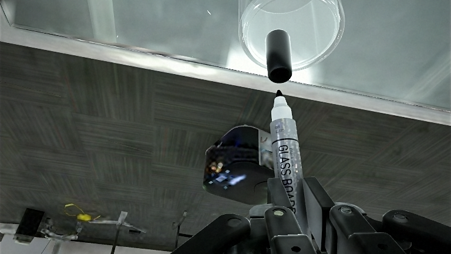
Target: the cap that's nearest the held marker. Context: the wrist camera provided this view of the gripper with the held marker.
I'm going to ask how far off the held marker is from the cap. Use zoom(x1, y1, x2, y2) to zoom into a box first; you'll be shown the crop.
zoom(220, 50, 320, 150)
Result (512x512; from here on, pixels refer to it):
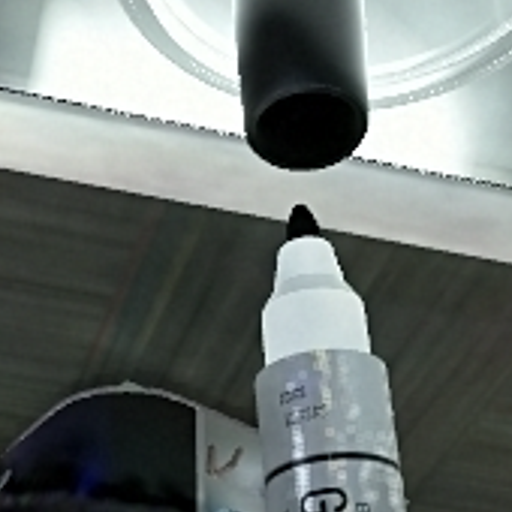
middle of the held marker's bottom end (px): (299,206)
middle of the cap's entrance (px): (306,129)
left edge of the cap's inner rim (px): (254,135)
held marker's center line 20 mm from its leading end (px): (316,346)
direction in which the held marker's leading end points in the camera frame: [-0.03, -0.91, 0.42]
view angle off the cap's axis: 44.9°
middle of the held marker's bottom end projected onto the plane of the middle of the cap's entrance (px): (295,140)
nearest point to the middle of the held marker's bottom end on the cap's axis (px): (311,195)

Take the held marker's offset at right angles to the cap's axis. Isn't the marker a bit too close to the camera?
No

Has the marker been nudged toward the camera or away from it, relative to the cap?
Away from it

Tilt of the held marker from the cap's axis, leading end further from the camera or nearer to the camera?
nearer

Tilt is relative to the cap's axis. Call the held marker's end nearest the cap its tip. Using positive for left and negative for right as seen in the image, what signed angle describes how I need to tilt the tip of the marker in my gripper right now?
-2.4°

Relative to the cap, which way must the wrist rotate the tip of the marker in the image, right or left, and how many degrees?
Right, 2.4 degrees
